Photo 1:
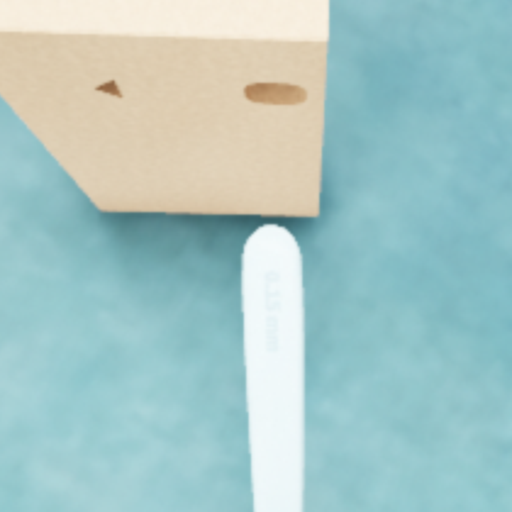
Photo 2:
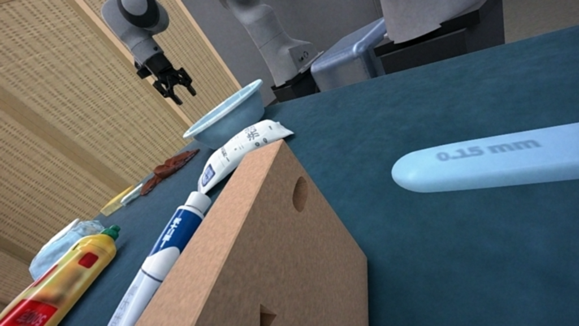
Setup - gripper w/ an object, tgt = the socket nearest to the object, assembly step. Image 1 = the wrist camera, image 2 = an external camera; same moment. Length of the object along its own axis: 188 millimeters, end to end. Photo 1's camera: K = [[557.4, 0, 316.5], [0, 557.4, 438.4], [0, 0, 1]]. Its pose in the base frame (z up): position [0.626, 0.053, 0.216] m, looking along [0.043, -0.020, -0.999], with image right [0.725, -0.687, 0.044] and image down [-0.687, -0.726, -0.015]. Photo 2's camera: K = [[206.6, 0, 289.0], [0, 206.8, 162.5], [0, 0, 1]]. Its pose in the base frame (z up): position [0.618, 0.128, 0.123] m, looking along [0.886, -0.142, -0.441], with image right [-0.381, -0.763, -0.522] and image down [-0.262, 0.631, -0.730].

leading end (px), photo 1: (271,225)
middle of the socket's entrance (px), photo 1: (275,94)
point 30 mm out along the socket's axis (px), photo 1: (273,211)
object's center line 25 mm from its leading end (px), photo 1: (272,326)
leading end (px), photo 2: (391,174)
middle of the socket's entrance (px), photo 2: (300,193)
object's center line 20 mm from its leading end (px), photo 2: (474,165)
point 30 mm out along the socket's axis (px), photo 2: (380,175)
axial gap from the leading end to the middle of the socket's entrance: 33.4 mm
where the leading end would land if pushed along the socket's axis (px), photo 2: (301,194)
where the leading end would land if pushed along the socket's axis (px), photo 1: (274,94)

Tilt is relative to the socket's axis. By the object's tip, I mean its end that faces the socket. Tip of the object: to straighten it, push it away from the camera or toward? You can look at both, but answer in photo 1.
Away

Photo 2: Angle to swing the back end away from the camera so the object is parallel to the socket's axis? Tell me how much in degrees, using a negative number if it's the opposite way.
-7

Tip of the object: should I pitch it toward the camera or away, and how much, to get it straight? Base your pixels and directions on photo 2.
Away, 7°
